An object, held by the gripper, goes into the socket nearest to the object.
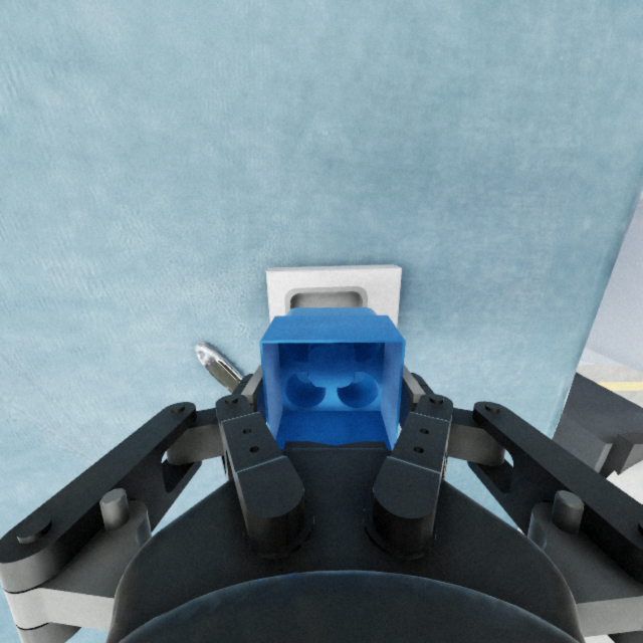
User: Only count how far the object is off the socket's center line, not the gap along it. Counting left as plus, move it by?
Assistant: -1.6 mm
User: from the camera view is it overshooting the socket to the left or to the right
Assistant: to the left
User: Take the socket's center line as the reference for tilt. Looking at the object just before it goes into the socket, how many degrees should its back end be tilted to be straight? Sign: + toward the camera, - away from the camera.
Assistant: -2.2°
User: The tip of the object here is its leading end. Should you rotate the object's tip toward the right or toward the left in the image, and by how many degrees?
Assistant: Toward the left, 5.4°
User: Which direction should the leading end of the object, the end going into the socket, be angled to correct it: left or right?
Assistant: left
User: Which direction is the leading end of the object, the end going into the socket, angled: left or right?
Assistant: right
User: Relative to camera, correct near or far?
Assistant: Far
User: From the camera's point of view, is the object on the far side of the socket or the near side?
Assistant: The near side
